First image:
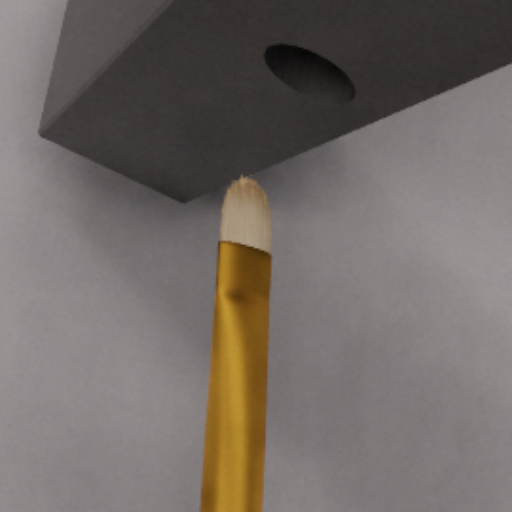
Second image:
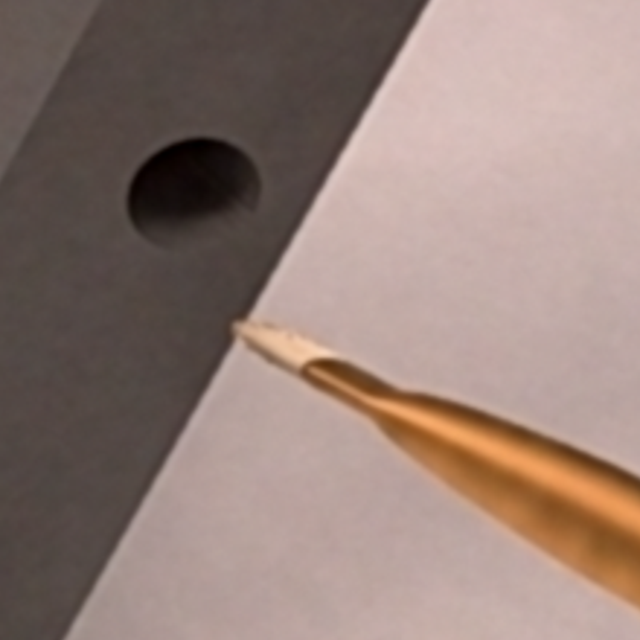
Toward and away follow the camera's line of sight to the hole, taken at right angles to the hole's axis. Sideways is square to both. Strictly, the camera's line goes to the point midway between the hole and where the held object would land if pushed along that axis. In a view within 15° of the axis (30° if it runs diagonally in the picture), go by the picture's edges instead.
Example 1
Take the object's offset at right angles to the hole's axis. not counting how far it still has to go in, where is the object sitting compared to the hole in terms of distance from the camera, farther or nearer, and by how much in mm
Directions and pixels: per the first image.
farther, 2.2 mm
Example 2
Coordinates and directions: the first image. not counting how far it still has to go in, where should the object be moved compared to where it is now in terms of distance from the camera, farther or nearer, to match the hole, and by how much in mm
nearer, 2.2 mm
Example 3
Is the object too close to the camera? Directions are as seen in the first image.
No.
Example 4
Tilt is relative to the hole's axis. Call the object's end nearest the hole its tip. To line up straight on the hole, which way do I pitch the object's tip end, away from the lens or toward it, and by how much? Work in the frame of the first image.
Toward the lens, 5.0°
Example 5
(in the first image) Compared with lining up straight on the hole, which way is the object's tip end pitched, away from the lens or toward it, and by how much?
Away from the lens, 5.0°
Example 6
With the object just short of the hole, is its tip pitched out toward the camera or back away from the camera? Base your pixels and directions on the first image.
Back away from the camera
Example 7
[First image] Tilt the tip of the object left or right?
Right
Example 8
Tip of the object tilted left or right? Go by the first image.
Left
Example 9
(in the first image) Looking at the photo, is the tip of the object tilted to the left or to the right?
To the left.
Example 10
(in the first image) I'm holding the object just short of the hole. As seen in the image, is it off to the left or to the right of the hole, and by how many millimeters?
To the left, 3.7 mm
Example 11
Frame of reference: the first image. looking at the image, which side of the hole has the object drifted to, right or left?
left
